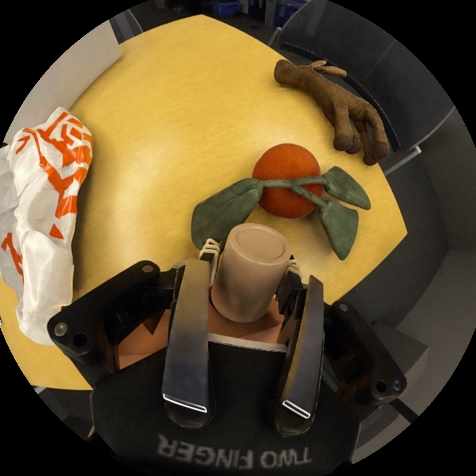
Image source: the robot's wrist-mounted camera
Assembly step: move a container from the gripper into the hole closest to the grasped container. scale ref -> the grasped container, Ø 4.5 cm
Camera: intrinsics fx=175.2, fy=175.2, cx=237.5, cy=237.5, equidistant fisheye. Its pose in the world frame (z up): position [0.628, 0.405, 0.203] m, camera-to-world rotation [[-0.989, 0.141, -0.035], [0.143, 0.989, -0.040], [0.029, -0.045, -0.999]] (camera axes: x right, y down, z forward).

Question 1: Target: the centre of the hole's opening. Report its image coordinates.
(236, 296)
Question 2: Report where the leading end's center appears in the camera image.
(240, 296)
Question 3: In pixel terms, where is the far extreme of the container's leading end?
(247, 275)
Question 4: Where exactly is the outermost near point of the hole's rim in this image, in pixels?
(228, 317)
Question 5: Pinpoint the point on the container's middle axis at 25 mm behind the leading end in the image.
(248, 274)
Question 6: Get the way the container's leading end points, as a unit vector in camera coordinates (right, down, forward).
[-0.20, 0.79, 0.59]
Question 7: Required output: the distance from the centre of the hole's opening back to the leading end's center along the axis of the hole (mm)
7.5
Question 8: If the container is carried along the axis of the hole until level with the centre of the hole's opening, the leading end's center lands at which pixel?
(238, 302)
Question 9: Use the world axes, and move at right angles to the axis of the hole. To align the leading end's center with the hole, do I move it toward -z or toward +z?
-z
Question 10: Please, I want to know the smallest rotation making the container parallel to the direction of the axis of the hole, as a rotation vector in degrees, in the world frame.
[9, -4, 0]
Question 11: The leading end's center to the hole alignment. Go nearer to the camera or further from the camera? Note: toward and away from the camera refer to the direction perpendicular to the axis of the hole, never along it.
Further
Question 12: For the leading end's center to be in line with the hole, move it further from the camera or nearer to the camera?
Further
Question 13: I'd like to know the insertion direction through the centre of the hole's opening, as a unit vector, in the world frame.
[0.33, 0.81, -0.49]
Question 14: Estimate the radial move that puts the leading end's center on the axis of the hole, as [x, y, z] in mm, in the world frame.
[1.2, -3.4, -4.7]
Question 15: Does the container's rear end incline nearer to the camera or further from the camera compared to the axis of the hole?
Nearer
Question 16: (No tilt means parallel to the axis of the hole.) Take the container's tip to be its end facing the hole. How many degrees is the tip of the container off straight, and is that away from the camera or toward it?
9°, away from the camera
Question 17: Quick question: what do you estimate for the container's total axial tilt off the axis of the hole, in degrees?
9
